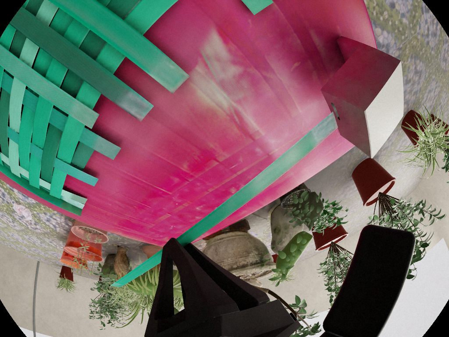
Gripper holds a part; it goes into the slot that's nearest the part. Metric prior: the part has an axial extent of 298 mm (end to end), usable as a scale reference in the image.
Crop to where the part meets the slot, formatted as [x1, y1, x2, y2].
[260, 90, 360, 190]
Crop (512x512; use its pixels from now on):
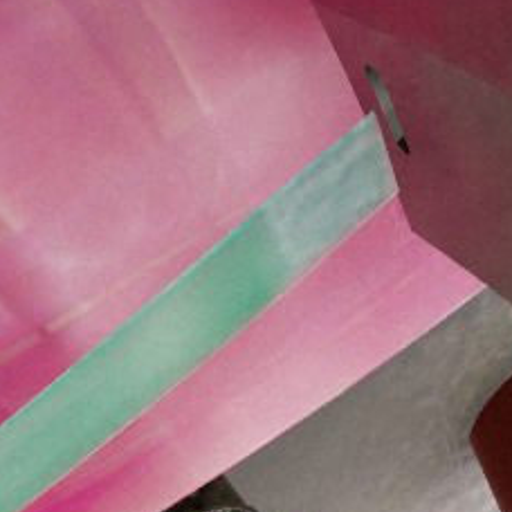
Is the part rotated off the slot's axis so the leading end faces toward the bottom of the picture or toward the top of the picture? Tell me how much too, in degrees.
4 deg down
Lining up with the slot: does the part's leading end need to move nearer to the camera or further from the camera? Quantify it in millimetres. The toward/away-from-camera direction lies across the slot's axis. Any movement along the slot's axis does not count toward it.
4.6 mm further
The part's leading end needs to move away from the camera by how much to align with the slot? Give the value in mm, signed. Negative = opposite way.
4.6
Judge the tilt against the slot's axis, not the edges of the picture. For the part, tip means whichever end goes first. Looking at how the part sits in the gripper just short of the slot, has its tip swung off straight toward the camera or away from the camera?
Its tip has swung 2° away from the camera.
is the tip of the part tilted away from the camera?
yes
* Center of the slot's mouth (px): (390, 112)
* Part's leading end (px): (387, 153)
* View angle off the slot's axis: 68 deg
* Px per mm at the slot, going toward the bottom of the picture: 7.8
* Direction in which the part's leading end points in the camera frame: [0.72, -0.64, -0.26]
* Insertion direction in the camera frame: [0.67, -0.69, -0.28]
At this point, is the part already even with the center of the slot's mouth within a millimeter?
No
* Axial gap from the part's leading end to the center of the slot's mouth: 6.2 mm
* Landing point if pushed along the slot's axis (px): (416, 120)
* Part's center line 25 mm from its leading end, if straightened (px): (256, 294)
